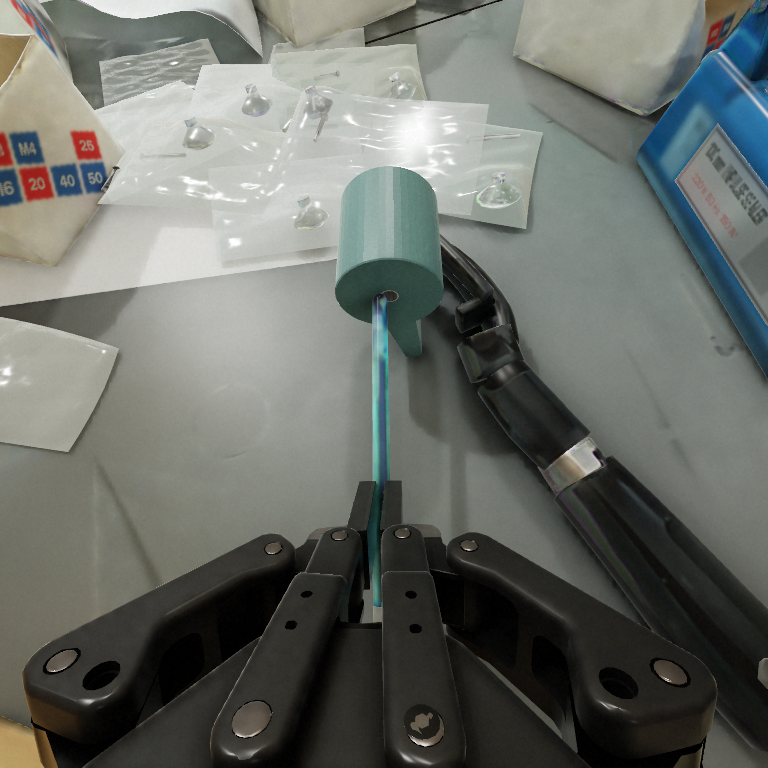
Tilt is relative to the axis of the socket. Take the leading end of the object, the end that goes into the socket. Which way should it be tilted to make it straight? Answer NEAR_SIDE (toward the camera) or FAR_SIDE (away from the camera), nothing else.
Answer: FAR_SIDE
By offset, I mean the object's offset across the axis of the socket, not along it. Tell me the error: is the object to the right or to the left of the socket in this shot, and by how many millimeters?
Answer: To the left, 4.6 millimeters
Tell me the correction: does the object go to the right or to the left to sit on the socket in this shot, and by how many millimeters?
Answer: To the right, 4.6 millimeters
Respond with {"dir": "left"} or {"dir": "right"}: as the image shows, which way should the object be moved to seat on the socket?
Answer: {"dir": "right"}
